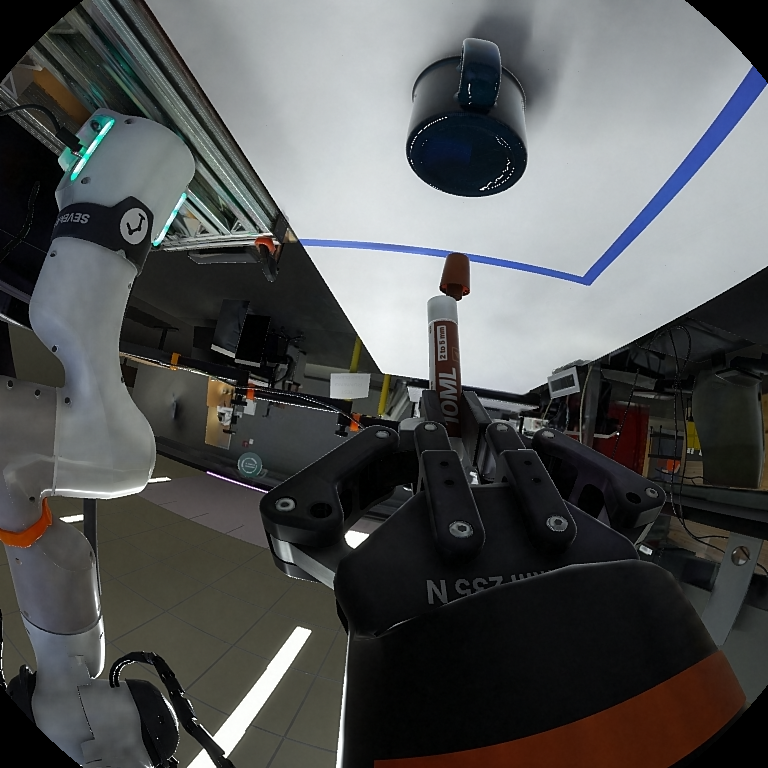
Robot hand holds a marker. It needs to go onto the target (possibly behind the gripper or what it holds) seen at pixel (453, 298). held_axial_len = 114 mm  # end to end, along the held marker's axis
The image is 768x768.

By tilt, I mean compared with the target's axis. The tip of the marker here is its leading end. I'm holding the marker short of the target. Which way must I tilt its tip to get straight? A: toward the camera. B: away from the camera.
A

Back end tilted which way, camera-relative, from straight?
Toward the camera.

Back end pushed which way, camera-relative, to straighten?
Away from the camera.

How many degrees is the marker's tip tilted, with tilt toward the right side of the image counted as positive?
-9°

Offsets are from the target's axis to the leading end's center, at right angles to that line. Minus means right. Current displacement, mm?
7 mm

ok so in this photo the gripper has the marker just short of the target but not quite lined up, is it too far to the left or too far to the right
too far to the left

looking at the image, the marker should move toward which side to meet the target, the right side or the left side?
the right side
